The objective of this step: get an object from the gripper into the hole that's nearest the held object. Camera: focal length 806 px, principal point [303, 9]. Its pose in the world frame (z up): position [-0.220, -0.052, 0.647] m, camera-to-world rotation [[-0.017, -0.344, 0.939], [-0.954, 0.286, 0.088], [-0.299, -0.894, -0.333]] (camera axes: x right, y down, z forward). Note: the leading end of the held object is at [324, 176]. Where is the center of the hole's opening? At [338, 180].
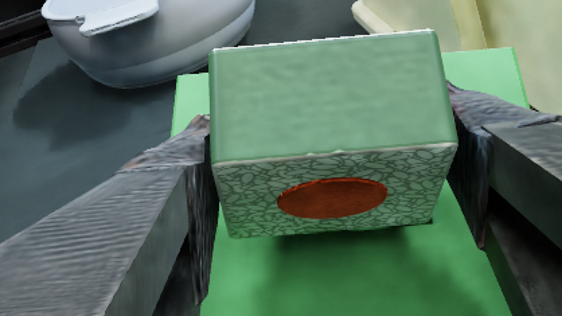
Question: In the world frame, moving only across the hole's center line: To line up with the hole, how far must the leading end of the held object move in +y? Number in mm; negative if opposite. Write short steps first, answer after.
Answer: Move right ≈ 2.7 mm, along [0.04, -0.99, -0.15]
Move away from the camera ≈ 4.4 mm, along [0.89, -0.04, 0.45]
y: 2.7 × -0.99 + 4.4 × -0.04 = -2.8 mm
So: -2.8
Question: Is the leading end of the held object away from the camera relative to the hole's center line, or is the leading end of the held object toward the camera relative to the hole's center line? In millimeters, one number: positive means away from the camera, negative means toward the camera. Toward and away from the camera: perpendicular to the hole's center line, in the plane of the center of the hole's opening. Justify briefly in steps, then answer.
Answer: Leading end at [324, 176], hole at [338, 180]
Gap along the axis ≈ 9.3 mm
Pushed straight in, it lands at [328, 201]
Its miss has a component of 19.4 px toward the camera
Scale that way ≈ 4.37 px/mm
Offset = 19.4 / 4.37 = 4.4 mm
So: -4.4
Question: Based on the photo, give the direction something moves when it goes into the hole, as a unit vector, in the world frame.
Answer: [0.45, 0.15, -0.88]
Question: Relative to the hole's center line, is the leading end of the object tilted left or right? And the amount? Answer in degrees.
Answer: 4° left
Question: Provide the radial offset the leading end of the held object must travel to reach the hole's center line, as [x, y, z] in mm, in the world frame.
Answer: [4.1, -2.8, 1.6]
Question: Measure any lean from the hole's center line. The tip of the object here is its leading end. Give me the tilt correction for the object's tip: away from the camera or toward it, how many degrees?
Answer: Toward the camera, 12°
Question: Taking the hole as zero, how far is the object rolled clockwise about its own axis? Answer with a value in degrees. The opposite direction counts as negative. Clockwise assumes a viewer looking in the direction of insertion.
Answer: -3
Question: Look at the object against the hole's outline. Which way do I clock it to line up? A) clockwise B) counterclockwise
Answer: A
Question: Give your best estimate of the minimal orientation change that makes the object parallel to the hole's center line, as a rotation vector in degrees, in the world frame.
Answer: [-4, 12, 0]
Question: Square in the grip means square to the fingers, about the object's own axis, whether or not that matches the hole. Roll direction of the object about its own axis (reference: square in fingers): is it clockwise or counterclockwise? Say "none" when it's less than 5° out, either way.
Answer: none
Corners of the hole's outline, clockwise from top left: [246, 140], [426, 125], [441, 224], [243, 238]
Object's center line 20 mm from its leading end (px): [324, 136]
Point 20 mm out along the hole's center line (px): [330, 123]
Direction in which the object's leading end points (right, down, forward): [0.02, 0.52, 0.85]
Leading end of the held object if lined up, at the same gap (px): [335, 155]
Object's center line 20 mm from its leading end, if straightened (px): [313, 116]
